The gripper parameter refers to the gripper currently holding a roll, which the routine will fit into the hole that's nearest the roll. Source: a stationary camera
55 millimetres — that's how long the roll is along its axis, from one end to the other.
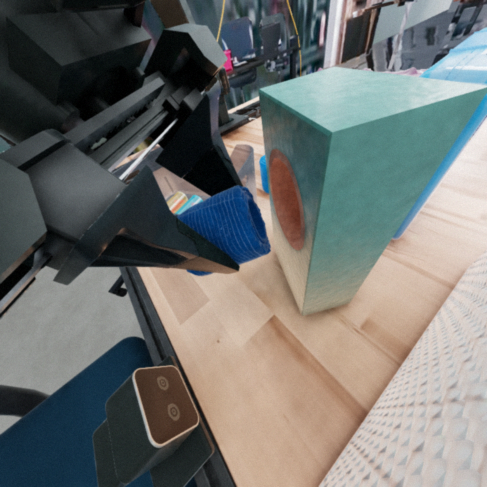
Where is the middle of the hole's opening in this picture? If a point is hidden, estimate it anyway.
(283, 202)
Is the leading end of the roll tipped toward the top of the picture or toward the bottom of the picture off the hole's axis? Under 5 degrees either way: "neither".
up
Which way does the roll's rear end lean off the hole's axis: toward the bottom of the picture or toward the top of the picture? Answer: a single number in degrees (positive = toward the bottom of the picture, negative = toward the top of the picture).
+6.2
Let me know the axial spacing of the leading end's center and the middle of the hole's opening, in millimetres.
18.5
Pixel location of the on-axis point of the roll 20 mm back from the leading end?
(231, 228)
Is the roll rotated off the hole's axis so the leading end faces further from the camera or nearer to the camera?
nearer
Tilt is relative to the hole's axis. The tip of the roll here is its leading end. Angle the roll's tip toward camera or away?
away
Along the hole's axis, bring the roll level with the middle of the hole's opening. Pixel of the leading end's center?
(285, 210)
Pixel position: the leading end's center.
(258, 217)
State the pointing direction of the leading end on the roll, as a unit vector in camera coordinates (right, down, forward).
[0.89, -0.32, -0.31]
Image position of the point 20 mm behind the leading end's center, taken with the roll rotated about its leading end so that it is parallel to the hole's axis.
(228, 226)
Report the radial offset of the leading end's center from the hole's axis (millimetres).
5.2
